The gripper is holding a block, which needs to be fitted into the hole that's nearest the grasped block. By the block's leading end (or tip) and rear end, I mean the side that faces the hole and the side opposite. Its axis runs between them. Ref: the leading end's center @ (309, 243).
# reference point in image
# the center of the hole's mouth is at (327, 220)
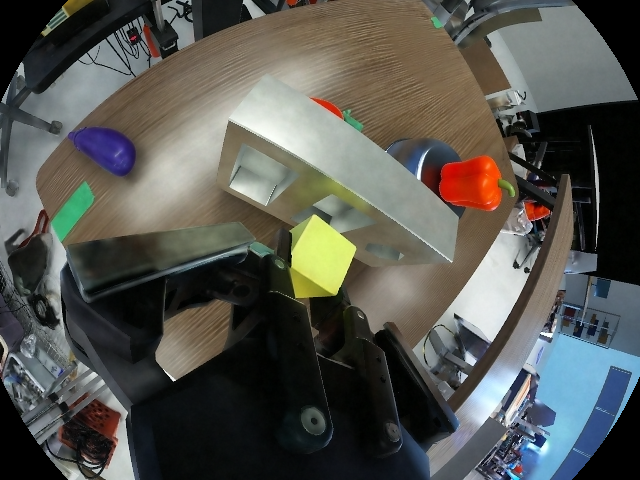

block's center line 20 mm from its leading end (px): (294, 271)
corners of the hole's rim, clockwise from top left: (289, 218), (332, 193), (378, 222), (325, 237)
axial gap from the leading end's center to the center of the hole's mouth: 17.1 mm
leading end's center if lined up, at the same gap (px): (318, 245)
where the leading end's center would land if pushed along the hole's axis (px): (318, 219)

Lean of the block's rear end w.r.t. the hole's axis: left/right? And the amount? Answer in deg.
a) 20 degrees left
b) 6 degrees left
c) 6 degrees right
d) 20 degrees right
b

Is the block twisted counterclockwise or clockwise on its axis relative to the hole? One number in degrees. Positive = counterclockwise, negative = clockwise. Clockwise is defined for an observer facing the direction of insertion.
0

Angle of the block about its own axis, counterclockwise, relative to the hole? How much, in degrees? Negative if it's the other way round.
0

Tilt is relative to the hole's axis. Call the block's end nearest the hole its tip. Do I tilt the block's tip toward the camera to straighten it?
Yes.

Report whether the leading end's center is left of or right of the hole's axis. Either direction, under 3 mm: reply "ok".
left

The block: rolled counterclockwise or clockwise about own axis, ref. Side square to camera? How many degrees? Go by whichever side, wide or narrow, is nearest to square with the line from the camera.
clockwise, 18 degrees

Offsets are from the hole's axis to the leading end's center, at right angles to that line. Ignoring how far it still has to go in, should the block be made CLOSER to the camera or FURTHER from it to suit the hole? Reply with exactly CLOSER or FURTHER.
CLOSER
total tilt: 13 degrees
